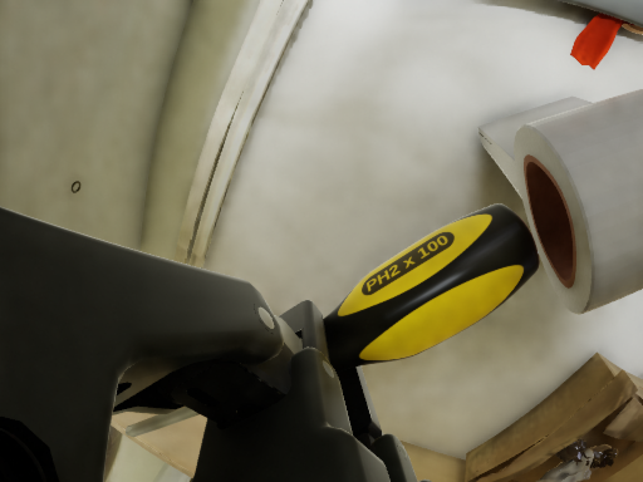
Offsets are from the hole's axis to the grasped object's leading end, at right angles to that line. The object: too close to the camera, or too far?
Too far
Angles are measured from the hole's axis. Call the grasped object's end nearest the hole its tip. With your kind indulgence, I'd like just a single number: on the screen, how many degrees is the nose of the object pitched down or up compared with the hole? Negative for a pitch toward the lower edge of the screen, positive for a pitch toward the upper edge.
+15°
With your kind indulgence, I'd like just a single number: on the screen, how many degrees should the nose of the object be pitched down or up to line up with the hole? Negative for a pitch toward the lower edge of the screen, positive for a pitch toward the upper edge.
-15°
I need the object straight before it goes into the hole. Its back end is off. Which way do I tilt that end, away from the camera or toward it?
Away from the camera.
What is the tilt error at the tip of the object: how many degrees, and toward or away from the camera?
5° away from the camera
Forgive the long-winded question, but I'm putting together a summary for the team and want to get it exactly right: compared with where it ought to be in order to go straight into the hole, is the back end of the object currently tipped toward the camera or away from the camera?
Toward
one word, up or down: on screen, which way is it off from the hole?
down
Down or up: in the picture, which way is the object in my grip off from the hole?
down
